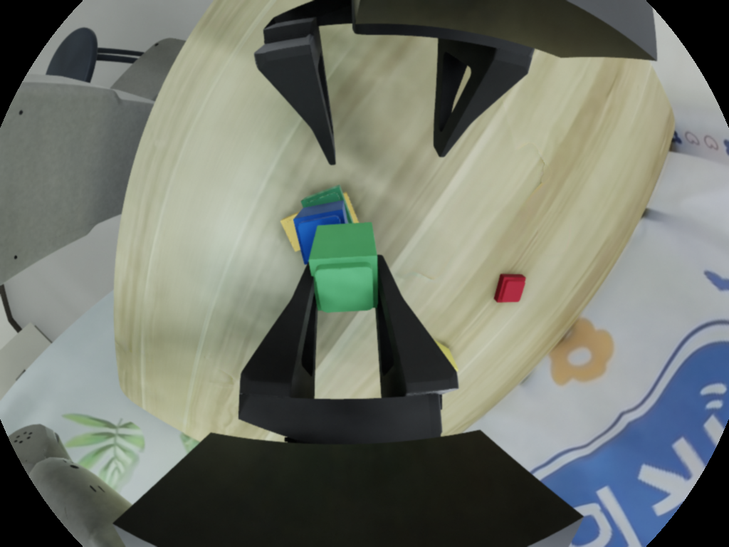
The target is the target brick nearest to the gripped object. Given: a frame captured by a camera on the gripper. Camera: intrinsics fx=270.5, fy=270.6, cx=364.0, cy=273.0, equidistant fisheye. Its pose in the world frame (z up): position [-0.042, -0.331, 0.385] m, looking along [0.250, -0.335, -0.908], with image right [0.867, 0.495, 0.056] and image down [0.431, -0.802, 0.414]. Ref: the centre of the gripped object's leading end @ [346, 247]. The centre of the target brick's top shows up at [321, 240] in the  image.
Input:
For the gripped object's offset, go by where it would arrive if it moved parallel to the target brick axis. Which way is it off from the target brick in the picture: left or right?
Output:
Right
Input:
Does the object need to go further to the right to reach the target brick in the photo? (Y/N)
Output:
N
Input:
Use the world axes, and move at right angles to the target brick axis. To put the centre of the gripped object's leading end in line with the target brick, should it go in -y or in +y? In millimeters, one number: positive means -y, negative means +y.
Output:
4.8
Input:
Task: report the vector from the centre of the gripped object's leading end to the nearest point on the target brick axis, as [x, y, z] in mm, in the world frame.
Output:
[-14.8, -4.8, 0.0]
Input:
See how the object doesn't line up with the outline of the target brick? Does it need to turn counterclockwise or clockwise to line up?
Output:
counterclockwise
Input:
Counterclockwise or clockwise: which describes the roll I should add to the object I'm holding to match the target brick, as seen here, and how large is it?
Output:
Counterclockwise, 6°.
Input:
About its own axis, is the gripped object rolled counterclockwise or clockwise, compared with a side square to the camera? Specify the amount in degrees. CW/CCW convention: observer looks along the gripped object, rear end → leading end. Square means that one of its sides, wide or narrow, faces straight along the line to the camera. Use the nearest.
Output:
Counterclockwise, 6 degrees
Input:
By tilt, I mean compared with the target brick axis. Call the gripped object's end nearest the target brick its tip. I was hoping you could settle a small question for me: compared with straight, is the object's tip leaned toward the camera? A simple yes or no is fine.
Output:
Yes
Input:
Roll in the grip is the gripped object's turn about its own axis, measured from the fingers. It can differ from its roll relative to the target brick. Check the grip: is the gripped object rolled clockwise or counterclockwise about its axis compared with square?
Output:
Counterclockwise
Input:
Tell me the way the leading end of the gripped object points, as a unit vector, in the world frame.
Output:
[-0.08, 0.16, -0.98]
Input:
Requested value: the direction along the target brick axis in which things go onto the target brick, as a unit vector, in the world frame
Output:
[0.00, 0.00, -1.00]
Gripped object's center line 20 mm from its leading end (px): [345, 265]
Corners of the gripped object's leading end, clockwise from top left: [317, 224], [371, 221], [373, 267], [323, 270]
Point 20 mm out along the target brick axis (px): [318, 251]
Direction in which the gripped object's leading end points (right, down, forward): [-0.04, -0.57, 0.82]
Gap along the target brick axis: 4.6 mm
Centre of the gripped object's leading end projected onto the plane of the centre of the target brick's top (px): [346, 244]
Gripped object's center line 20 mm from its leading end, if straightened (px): [346, 259]
